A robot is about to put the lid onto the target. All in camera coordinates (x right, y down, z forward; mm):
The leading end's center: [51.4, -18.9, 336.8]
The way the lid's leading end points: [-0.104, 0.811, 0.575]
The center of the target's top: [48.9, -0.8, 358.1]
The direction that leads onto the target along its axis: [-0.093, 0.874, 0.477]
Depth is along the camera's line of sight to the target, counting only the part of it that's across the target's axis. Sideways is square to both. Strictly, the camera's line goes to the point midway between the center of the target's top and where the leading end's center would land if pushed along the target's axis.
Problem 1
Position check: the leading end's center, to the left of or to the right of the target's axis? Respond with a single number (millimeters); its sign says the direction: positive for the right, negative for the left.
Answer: 2.1

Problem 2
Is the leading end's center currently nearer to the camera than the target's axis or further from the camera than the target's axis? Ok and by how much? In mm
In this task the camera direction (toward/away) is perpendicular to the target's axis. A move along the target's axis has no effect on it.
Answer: nearer, 9.8 mm

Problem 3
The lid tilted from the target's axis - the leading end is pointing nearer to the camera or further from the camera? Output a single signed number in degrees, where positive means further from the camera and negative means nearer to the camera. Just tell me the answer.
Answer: 6

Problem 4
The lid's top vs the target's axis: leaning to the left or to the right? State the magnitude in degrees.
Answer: right, 2°
